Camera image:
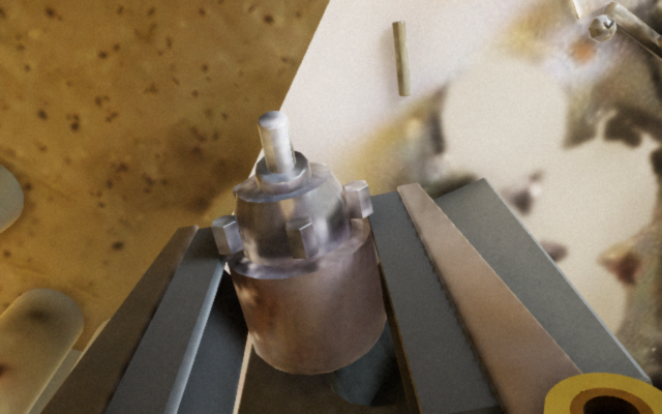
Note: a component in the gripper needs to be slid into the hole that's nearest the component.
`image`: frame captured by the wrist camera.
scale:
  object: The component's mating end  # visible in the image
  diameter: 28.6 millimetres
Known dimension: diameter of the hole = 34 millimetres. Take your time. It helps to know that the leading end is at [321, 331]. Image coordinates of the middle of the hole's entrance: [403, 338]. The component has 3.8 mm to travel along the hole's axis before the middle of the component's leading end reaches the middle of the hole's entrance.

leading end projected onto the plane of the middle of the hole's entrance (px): [328, 344]
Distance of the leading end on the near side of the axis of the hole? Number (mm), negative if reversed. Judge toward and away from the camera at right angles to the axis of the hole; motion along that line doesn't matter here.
-11.3
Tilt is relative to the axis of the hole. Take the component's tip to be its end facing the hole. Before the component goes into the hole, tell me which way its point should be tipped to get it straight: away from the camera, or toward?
Toward
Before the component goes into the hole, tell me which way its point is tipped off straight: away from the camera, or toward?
Away
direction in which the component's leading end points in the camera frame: [0.19, 0.89, 0.42]
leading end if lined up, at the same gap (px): [396, 323]
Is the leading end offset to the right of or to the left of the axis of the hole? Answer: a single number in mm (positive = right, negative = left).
-14.2
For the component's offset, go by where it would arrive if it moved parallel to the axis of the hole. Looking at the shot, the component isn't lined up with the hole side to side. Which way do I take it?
Right
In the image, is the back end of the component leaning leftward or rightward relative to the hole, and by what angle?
Rightward, 14°
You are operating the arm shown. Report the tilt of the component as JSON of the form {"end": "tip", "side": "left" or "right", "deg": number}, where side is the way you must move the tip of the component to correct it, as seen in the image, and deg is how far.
{"end": "tip", "side": "right", "deg": 14}
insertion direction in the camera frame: [0.43, 0.83, 0.34]
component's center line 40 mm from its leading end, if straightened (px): [227, 170]
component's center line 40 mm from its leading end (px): [277, 157]
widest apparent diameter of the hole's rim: 174 px
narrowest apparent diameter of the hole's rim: 105 px
